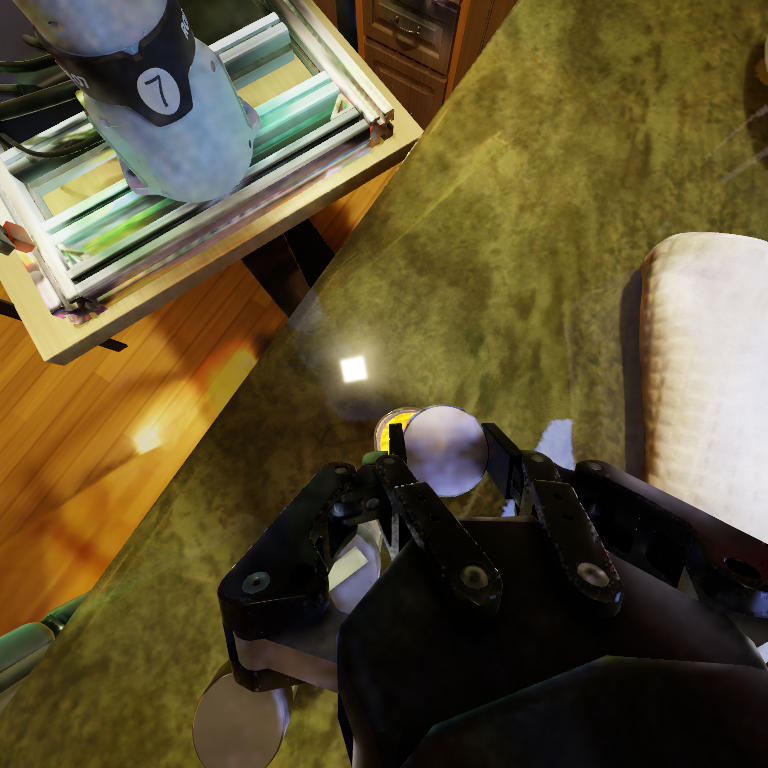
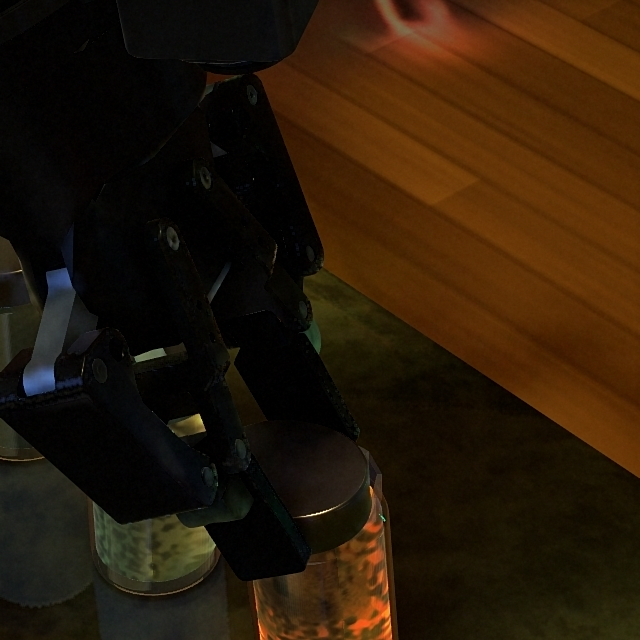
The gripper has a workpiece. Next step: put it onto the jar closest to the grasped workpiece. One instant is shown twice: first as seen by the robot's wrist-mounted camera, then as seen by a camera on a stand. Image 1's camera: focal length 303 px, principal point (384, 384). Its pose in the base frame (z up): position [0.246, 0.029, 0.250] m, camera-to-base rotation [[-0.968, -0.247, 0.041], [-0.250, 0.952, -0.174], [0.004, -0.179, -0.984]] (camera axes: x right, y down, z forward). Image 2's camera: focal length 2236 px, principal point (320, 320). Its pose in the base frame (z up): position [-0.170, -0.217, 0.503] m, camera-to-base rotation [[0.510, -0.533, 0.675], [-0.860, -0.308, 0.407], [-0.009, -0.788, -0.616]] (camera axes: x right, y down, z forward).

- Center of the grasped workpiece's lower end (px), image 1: (440, 447)
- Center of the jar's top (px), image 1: (412, 444)
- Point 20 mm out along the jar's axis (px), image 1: (416, 444)
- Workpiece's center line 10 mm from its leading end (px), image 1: (443, 448)
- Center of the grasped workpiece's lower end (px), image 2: (288, 503)
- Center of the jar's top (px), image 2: (311, 478)
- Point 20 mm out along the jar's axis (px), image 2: (310, 424)
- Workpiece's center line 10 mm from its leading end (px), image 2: (288, 475)
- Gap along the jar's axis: 3.2 mm
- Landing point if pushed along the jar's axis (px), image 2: (288, 511)
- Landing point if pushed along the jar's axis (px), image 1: (439, 447)
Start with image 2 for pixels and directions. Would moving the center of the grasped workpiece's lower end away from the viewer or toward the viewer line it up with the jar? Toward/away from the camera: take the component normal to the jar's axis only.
Away
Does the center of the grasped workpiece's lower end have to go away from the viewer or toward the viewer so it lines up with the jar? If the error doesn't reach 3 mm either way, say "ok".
Away
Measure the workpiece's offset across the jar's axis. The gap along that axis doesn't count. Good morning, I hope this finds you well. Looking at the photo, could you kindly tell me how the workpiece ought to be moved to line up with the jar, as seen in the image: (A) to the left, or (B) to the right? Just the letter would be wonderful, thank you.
B
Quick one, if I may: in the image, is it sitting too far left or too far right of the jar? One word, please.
left
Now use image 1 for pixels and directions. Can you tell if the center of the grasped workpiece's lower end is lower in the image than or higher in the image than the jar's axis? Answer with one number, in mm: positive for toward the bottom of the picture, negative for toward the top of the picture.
2.0
